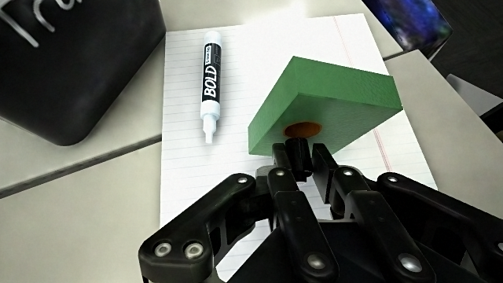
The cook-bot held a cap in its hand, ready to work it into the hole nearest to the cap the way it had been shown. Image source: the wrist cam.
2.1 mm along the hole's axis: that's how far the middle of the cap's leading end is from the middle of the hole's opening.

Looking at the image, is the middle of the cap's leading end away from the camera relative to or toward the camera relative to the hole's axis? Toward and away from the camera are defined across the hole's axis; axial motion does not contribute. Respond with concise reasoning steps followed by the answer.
Leading end at [296, 141], hole at [302, 130]
Gap along the axis ≈ 2.1 mm
Pushed straight in, it lands at [295, 138]
Its miss has a component of 7.2 px away from the camera
Scale that way ≈ 0.66 px/mm
Offset = 7.2 / 0.66 = 10.9 mm
=> away
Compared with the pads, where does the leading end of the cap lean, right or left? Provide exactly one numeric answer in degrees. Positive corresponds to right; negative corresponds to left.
-1
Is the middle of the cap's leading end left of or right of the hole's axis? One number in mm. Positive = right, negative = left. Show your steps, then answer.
Leading end at [296, 141], hole at [302, 130]
Gap along the axis ≈ 2.1 mm
Pushed straight in, it lands at [295, 138]
Its miss has a component of 7.2 px left
Scale that way ≈ 1.58 px/mm
Offset = 7.2 / 1.58 = 4.6 mm
=> -4.6
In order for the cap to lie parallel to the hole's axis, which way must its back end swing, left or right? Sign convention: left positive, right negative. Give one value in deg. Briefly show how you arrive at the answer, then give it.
Leading end at [296, 141]
20 mm back along its center line: [298, 170]
If it were straight, that would be at [299, 170]
The difference has a component of 0.7 px left
At about 1.61 px/mm, that's 0.7 / 1.61 = 0.4 mm
Its back end leans asin(0.4 / 20) = 1° that way, so its leading end points right
=> -1
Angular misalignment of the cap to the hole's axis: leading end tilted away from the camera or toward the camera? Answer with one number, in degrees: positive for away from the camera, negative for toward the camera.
-1
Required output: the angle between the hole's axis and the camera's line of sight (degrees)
64 deg
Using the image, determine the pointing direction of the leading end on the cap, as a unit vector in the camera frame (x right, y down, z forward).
[-0.01, -0.92, 0.40]
